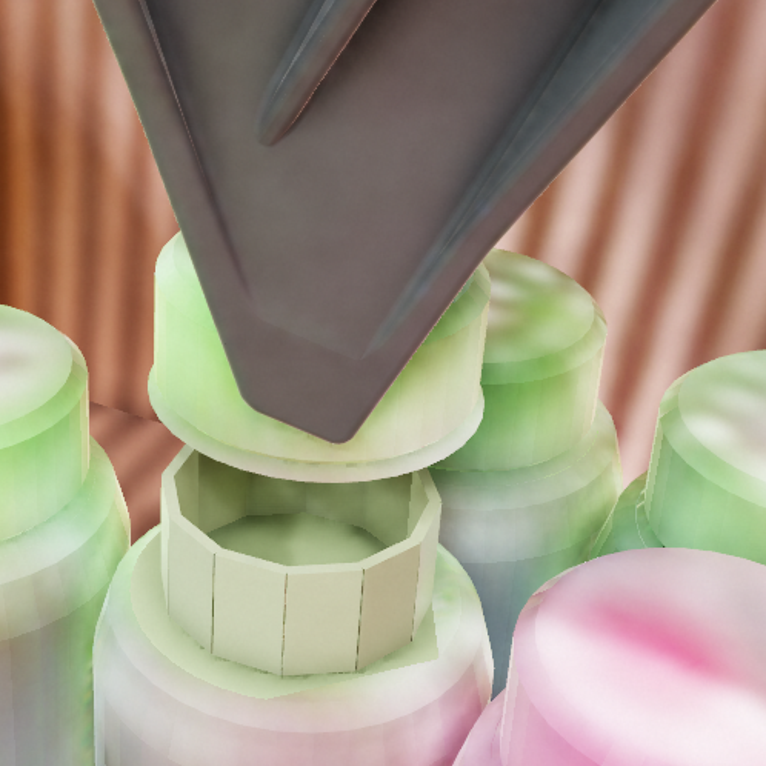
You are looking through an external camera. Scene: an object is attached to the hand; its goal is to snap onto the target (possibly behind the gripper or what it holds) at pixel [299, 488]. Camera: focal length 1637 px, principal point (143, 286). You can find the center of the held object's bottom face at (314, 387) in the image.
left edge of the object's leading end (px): (148, 376)
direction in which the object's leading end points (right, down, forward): [0.00, 0.88, 0.47]
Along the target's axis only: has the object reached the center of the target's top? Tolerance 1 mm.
no
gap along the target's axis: 0.0080 m
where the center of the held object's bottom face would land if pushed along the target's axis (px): (311, 444)
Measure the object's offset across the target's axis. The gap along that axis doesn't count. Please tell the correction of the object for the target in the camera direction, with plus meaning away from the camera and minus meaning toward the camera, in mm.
-9.2 mm
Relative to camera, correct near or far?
Near
